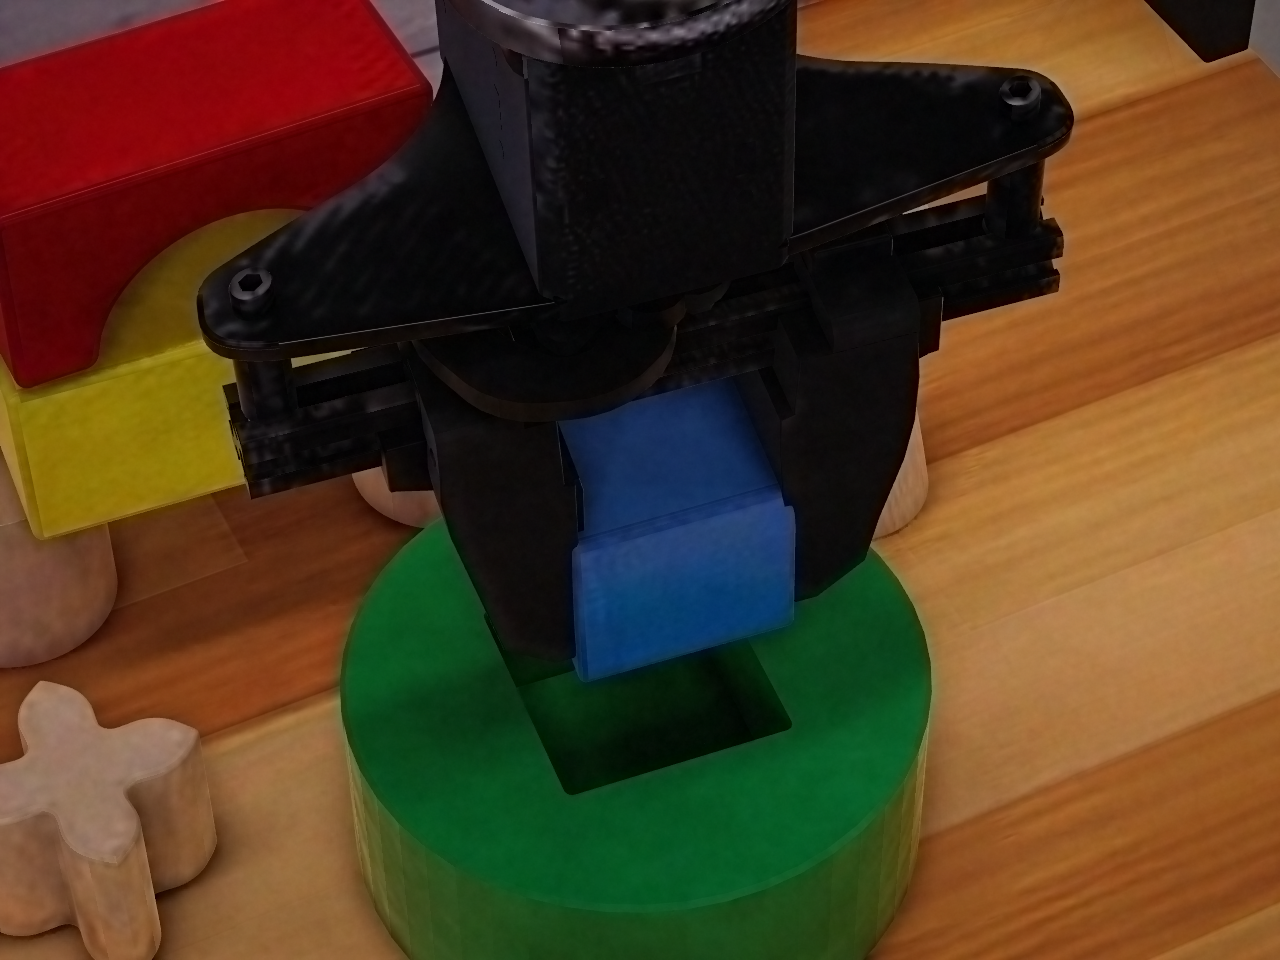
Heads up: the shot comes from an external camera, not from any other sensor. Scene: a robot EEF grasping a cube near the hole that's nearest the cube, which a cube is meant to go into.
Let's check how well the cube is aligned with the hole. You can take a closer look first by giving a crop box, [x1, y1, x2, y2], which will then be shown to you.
[200, 110, 940, 850]
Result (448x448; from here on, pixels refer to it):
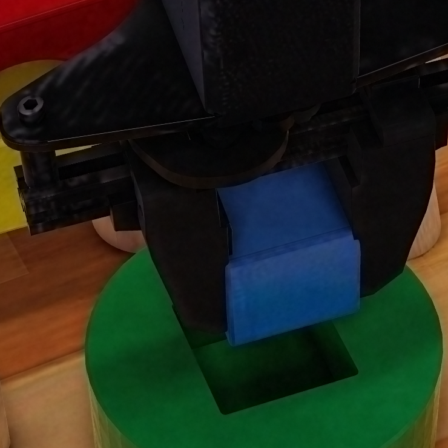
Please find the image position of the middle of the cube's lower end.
[273, 275]
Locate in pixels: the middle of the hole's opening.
[263, 338]
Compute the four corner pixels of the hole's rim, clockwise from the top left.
[170, 304], [302, 266], [360, 373], [222, 415]
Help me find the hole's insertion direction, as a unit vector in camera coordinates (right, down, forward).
[0.01, 0.69, 0.72]
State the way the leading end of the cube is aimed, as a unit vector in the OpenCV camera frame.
[0.03, 0.62, 0.78]
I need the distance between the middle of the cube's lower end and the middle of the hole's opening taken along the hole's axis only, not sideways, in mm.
14
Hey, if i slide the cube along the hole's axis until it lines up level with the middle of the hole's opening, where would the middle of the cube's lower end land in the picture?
[273, 319]
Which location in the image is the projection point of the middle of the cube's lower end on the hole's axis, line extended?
[263, 295]
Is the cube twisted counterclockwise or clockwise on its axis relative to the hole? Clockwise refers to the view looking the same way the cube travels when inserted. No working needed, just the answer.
clockwise
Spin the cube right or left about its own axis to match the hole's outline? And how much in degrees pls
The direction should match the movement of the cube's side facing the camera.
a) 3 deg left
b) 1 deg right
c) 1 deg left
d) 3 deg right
d
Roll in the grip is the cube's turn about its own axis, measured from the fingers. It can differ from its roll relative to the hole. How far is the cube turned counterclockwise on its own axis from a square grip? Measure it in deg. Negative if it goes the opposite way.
1
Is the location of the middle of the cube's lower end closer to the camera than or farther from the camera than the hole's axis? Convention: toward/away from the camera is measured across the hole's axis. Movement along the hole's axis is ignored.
farther
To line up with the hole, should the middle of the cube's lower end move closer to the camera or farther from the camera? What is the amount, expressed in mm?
5 mm closer
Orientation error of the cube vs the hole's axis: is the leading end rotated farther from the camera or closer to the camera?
farther
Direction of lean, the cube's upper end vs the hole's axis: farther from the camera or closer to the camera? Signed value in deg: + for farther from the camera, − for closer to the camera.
-5
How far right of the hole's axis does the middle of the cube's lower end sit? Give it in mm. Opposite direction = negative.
2
